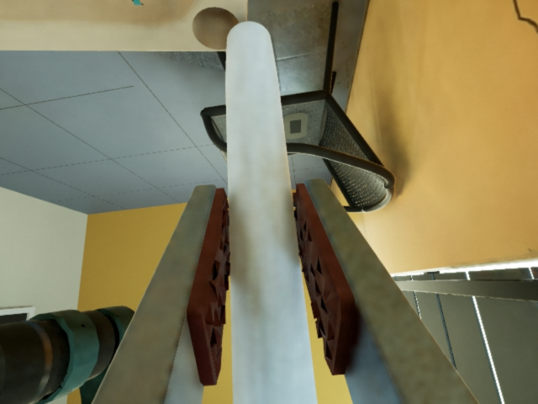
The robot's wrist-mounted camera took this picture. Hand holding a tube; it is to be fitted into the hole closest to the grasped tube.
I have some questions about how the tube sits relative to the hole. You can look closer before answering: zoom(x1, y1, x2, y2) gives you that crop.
zoom(110, 0, 330, 220)
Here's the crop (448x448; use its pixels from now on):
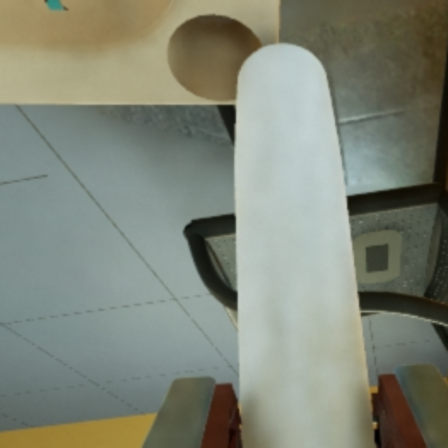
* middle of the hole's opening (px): (217,60)
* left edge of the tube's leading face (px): (237,84)
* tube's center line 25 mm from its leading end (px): (291,203)
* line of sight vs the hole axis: 41°
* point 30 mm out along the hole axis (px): (222,213)
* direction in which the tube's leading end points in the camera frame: [-0.08, -0.93, 0.35]
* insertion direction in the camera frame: [-0.08, -0.95, 0.29]
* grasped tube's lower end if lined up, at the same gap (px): (217,78)
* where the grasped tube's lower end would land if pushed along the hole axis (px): (281,67)
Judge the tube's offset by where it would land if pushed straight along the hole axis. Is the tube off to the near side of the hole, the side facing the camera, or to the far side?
far
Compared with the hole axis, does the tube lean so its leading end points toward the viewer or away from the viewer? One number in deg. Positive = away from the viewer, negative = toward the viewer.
+4
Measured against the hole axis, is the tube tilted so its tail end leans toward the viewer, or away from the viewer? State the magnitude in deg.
4° toward
